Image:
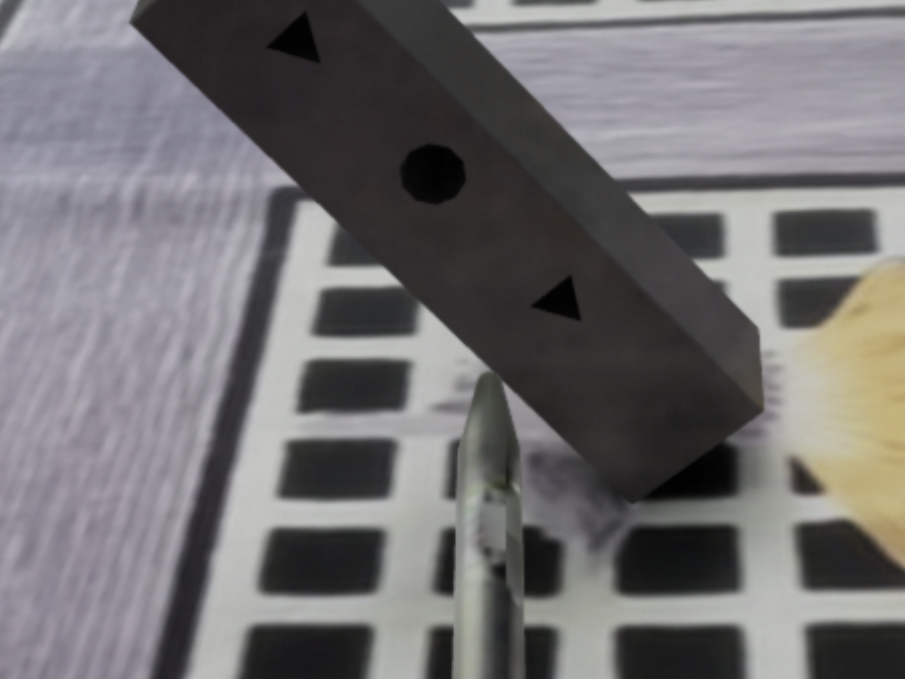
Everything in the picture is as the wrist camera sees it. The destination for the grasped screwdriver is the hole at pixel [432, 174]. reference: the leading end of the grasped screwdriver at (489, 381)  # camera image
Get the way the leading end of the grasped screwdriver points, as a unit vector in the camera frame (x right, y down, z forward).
[0.08, -0.60, 0.79]
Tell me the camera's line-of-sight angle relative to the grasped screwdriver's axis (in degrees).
30.6°
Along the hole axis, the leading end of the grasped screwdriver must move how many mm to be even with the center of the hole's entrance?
30.5 mm
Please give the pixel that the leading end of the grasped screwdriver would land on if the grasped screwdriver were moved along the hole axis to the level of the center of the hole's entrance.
(504, 241)
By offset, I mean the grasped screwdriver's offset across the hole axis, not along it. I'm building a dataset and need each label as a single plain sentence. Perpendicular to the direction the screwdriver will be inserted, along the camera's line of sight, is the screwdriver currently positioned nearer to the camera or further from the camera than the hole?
It is positioned further from the camera.
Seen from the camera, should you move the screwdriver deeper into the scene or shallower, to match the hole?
Shallower
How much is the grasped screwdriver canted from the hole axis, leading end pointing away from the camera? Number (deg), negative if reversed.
0.6
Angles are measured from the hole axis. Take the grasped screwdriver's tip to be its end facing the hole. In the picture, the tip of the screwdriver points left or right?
left
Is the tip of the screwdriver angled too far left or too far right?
Too far left
